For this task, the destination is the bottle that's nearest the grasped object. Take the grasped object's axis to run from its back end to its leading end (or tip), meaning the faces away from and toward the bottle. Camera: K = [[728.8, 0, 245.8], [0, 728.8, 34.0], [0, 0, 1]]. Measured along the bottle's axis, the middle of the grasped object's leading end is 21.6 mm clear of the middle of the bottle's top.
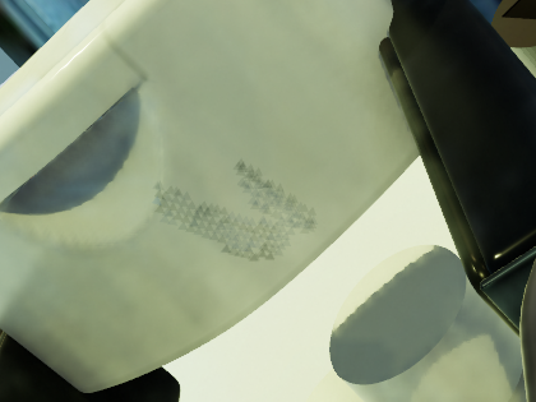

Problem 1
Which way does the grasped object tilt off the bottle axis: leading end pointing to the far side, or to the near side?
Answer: far side
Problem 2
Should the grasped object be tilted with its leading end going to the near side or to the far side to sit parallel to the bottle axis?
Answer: near side
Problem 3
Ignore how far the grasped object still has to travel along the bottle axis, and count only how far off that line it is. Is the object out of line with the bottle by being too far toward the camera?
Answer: Yes
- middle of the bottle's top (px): (392, 308)
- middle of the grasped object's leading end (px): (249, 207)
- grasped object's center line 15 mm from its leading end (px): (137, 100)
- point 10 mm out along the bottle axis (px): (334, 245)
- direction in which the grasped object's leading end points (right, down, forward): [0.67, 0.70, 0.24]
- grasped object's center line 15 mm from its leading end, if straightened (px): (142, 93)
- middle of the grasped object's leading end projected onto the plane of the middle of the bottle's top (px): (390, 357)
